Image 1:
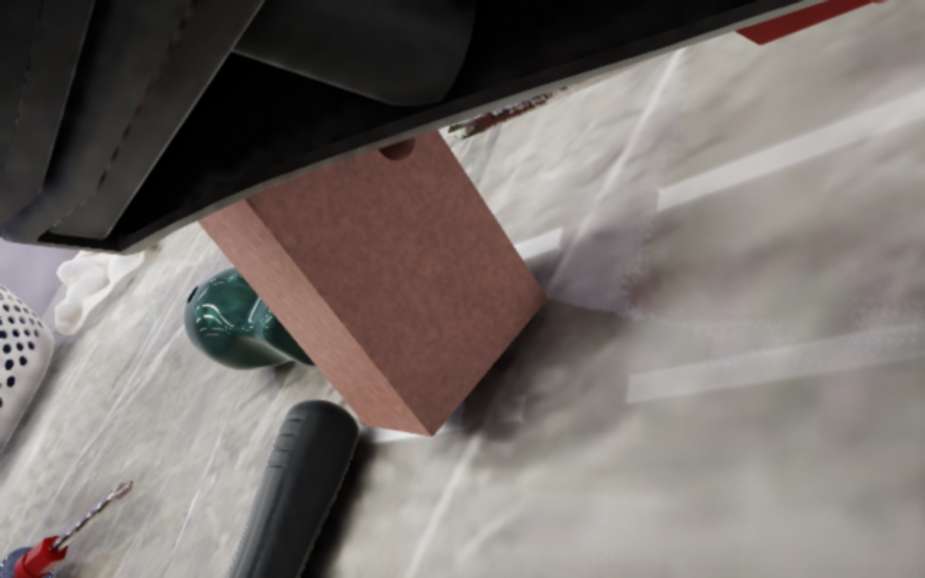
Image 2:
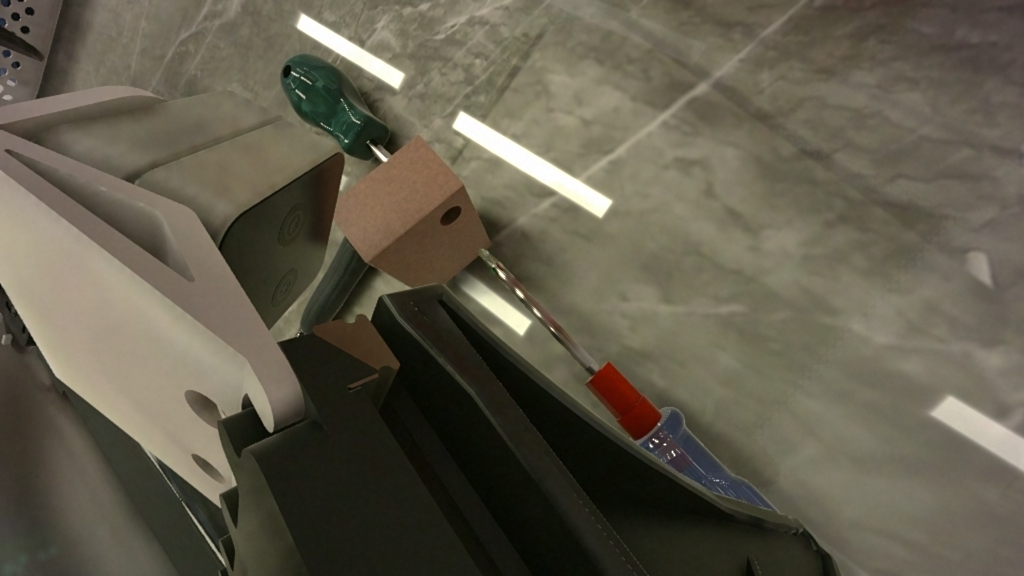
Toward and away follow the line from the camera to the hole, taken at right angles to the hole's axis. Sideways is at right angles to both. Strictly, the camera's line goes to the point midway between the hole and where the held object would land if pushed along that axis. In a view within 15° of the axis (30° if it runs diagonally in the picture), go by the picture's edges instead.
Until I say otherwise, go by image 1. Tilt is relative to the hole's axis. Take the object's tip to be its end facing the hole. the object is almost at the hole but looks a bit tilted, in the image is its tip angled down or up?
its tip is angled down.

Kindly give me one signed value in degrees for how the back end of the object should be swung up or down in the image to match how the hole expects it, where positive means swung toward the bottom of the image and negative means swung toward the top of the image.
+2.7°

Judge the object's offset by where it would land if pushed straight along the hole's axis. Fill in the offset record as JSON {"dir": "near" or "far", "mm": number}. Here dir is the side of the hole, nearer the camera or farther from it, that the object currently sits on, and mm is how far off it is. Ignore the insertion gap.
{"dir": "far", "mm": 0.9}

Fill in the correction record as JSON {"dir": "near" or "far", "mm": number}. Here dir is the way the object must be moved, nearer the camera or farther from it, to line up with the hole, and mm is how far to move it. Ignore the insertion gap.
{"dir": "near", "mm": 0.9}

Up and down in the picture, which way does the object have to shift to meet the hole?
Up
